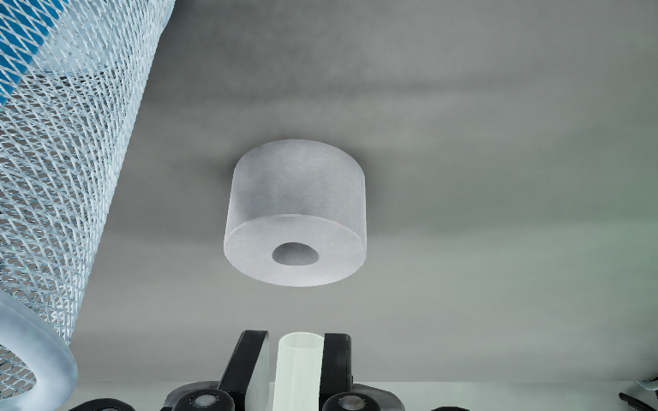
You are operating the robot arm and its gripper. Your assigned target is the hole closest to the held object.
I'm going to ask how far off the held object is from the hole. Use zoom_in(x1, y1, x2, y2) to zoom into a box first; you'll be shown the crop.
zoom_in(150, 140, 410, 400)
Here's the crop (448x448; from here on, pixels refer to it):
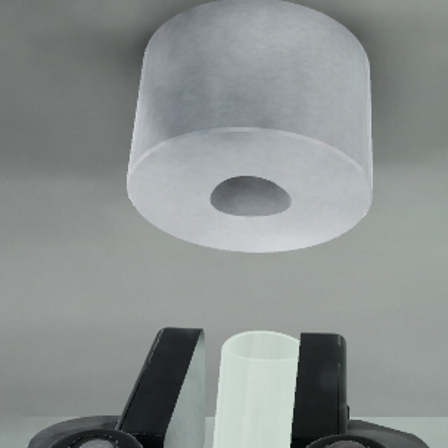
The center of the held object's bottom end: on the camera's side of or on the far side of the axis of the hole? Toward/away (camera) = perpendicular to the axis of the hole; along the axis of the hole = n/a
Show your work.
Leading end at (265, 347), hole at (250, 198)
Gap along the axis ≈ 32.0 mm
Pushed straight in, it lands at (272, 185)
Its miss has a component of 13.9 px towards the camera
Scale that way ≈ 2.61 px/mm
Offset = 13.9 / 2.61 = 5.3 mm
Answer: Camera's side
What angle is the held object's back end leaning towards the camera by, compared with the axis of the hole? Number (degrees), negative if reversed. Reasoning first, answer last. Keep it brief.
If it were straight, the held object would be seen about 69° from end-on
It's seen about 70° from end-on
Its back end leans 70 - 69 = 1° away from the camera, so its leading end points towards the camera
Answer: -1
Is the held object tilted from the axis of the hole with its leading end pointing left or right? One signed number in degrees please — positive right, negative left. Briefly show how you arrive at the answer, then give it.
Leading end at (265, 347)
10 mm back along its center line: (261, 405)
If it were straight, that would be at (263, 405)
The difference has a component of 1.2 px left
At about 6.04 px/mm, that's 1.2 / 6.04 = 0.2 mm
Its back end leans asin(0.2 / 10) = 1° that way, so its leading end points right
Answer: 1
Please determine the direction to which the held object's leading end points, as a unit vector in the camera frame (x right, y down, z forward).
[0.04, -0.83, 0.55]
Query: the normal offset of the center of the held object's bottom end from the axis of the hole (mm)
6.7 mm
